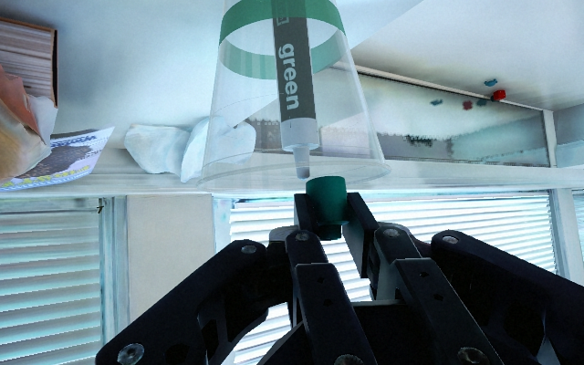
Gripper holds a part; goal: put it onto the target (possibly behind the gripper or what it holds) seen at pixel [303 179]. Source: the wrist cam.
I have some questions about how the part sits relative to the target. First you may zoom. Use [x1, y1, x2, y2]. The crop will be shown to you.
[270, 160, 370, 260]
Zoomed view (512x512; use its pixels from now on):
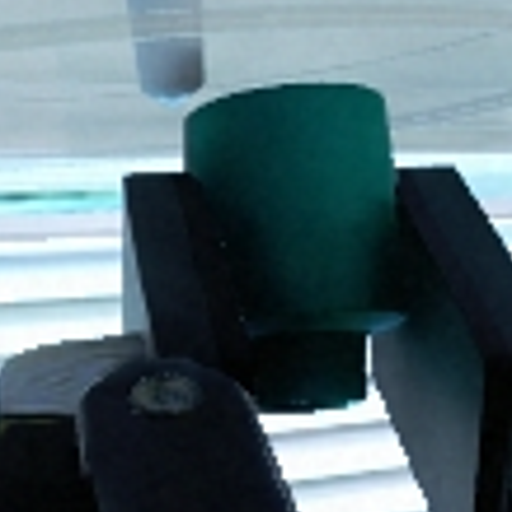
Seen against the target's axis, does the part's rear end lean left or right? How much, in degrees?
1 degree left
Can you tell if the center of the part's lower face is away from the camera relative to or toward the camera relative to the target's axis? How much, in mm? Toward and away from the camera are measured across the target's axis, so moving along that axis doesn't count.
Hard to tell from this view: probably between 7.0 mm toward and 8.0 mm away. A closer look or another angle would help.
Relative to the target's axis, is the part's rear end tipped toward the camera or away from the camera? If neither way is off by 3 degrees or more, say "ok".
Toward
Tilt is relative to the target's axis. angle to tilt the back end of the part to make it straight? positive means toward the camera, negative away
-9°
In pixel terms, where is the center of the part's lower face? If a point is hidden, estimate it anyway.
(282, 106)
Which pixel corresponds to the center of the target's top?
(173, 103)
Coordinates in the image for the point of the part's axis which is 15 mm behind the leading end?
(296, 269)
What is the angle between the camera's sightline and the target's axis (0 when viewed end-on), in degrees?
83
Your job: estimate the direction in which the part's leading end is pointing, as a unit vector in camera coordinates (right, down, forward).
[-0.05, -0.96, 0.27]
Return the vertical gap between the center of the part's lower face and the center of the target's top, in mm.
1.5
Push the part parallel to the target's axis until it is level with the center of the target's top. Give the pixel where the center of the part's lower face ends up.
(281, 90)
